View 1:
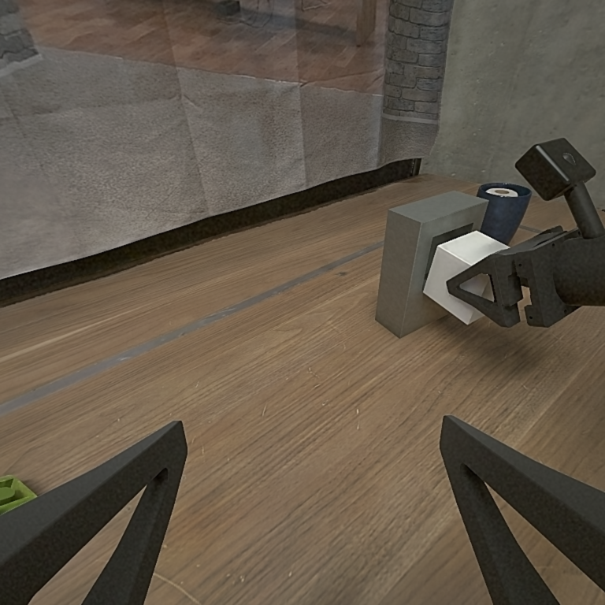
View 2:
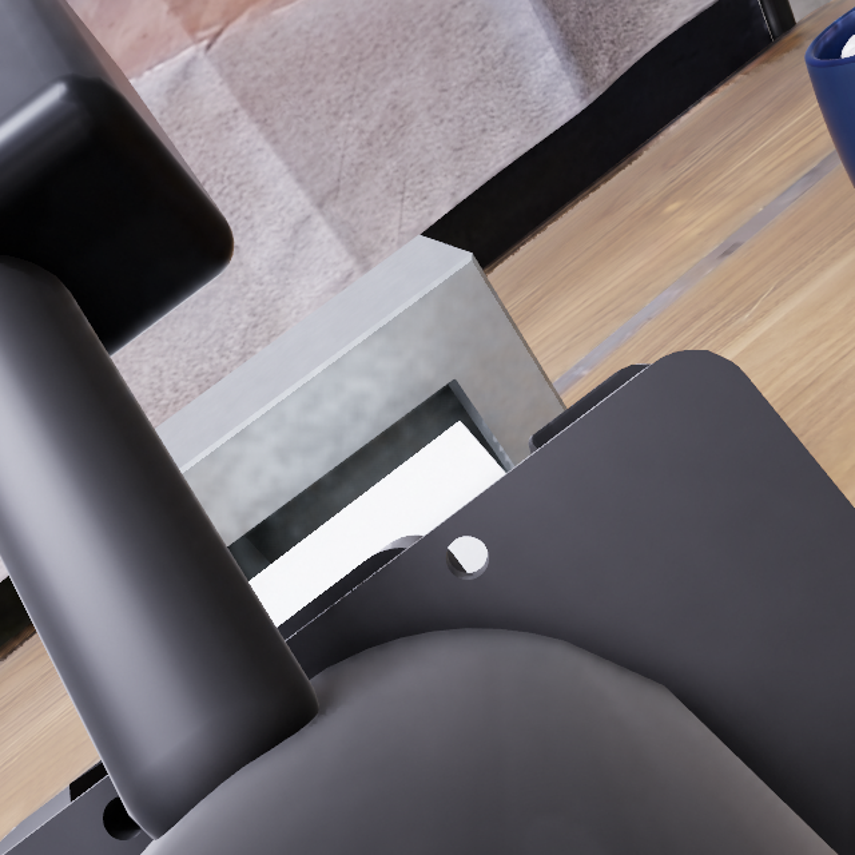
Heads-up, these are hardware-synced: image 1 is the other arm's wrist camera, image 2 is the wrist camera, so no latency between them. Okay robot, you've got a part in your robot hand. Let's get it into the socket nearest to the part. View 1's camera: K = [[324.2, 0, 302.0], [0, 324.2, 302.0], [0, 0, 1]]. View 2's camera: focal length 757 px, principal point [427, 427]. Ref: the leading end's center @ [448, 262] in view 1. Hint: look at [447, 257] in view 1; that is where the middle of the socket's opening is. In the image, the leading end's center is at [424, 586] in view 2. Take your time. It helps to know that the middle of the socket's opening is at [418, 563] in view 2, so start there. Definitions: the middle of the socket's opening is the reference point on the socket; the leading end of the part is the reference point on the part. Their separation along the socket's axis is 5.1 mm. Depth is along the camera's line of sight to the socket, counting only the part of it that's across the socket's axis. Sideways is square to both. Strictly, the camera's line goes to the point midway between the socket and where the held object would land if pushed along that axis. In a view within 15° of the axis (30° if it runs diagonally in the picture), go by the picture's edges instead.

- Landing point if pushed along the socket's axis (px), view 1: [445, 260]
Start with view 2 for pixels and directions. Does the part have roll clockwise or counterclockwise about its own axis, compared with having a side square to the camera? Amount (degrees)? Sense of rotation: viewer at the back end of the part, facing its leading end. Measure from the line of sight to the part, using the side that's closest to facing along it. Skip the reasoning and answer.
11 degrees counterclockwise
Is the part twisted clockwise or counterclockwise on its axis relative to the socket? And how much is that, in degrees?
1 degree counterclockwise
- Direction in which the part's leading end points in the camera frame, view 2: [-0.31, -0.40, 0.86]
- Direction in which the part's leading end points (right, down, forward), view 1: [-0.51, -0.57, 0.65]
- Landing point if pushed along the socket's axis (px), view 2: [418, 576]
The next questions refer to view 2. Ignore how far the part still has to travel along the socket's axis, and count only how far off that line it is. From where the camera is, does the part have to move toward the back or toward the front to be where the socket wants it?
front
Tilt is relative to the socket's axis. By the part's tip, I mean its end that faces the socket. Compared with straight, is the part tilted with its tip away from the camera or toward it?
It's tilted with its tip toward the camera.
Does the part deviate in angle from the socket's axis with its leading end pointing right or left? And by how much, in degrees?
0 degrees
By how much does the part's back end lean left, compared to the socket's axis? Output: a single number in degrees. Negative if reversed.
0
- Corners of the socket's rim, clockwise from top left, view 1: [432, 237], [473, 222], [458, 274], [421, 291]
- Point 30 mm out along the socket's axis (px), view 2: [453, 629]
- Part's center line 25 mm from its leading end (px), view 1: [466, 272]
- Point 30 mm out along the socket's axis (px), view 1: [469, 267]
